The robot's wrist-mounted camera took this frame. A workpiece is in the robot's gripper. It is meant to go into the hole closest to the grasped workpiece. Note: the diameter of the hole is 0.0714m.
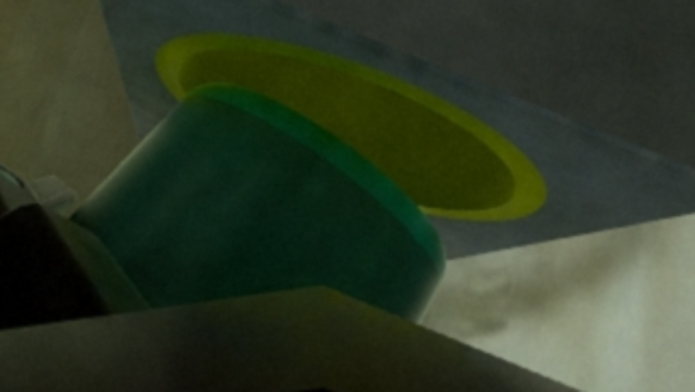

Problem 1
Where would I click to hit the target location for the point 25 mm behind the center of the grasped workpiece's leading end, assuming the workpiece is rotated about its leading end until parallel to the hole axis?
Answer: [271, 288]

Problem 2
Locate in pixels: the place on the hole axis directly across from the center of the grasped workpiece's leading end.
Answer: [321, 171]

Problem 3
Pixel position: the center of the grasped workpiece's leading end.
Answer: [313, 177]

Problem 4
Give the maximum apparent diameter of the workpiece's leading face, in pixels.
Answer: 306 px

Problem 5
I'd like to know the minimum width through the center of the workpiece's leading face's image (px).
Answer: 80 px

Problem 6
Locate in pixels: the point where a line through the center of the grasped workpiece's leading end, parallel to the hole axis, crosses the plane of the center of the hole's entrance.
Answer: [325, 145]

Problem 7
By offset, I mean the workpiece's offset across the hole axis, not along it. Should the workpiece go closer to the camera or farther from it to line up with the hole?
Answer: Closer

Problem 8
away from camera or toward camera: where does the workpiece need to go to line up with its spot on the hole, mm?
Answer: toward camera, 7.0 mm

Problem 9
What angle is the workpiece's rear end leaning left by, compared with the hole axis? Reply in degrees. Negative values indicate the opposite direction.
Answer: +14

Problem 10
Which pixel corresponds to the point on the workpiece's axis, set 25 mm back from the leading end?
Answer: [244, 272]

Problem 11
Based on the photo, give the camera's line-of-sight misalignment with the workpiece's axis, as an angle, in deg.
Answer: 75°

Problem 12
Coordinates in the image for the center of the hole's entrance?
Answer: [334, 138]

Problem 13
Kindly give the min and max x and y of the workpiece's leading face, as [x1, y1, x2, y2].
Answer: [197, 79, 450, 269]

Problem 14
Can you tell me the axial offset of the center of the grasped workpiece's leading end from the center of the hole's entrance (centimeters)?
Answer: 0.76 cm

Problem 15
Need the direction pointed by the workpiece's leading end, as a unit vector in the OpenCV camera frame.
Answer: [0.60, -0.75, 0.27]

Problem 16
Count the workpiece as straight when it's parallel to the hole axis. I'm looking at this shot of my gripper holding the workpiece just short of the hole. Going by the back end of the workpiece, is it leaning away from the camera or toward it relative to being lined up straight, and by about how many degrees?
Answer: Toward the camera, 2°

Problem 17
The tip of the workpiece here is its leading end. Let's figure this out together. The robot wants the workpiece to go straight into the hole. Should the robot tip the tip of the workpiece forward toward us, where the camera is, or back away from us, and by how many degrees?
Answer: Forward toward us, 2 degrees.

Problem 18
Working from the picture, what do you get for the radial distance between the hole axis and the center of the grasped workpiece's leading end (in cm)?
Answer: 0.71 cm
